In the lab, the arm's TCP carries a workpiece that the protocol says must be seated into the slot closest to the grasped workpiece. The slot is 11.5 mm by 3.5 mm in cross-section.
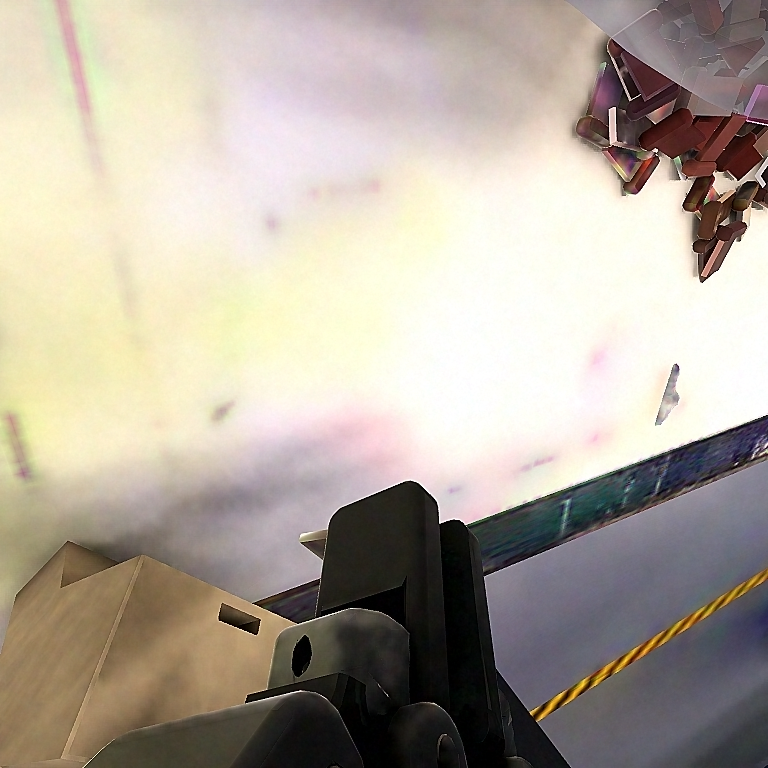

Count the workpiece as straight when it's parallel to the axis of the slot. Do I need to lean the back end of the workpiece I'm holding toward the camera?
No.
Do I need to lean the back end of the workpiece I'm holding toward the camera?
No.
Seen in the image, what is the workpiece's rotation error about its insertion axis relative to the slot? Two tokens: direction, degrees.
clockwise 5
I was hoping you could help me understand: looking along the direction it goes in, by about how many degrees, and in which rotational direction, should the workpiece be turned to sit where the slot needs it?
5° counterclockwise
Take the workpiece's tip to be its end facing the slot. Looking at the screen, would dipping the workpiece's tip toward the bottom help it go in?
Yes
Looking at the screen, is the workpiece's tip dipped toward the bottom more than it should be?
No
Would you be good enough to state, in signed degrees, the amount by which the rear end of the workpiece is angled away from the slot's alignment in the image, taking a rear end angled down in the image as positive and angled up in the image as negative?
+8°
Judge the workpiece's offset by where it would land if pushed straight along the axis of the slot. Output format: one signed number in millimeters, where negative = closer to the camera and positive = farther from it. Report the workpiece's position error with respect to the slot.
9.4
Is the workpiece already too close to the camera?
No
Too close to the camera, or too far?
Too far.
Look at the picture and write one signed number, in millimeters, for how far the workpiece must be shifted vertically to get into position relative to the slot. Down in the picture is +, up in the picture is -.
+9.7 mm
